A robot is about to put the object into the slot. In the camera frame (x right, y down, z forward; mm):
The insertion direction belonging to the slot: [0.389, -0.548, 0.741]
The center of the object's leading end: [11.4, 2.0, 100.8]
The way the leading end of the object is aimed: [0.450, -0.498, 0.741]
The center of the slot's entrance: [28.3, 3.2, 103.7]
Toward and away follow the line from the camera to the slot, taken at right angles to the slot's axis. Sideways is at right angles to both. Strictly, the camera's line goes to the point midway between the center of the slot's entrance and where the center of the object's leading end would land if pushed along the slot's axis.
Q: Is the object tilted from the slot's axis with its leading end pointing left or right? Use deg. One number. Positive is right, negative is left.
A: 4
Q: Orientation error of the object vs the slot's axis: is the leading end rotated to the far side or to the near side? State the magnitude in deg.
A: 1° to the far side
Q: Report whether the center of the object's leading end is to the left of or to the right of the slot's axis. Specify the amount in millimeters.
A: 15 mm left
